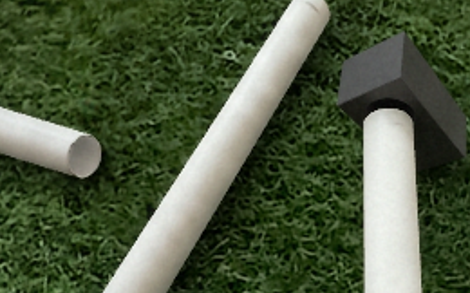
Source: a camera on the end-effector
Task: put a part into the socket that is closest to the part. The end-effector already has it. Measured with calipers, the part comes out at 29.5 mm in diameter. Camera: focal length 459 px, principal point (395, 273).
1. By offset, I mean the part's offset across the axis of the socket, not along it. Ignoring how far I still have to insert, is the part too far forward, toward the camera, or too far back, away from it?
It's too far back.

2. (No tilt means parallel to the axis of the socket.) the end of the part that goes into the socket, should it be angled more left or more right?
right

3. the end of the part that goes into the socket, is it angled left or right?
left
